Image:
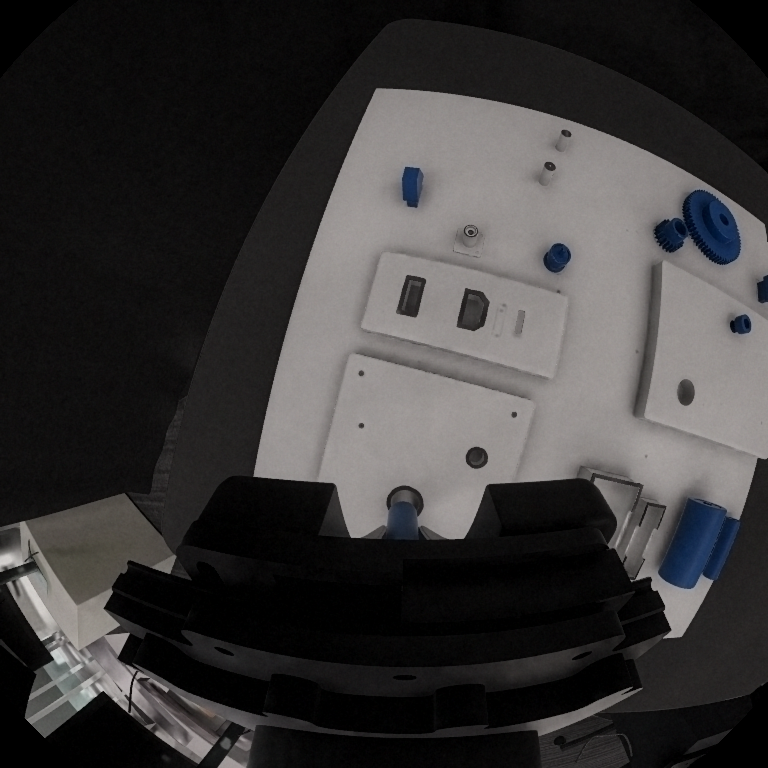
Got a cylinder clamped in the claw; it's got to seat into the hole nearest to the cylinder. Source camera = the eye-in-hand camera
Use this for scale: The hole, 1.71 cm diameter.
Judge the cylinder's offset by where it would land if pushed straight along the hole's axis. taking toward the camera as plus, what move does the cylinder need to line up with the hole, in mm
+3.4 mm
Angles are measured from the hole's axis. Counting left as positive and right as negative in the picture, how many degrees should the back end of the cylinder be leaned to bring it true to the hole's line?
7°
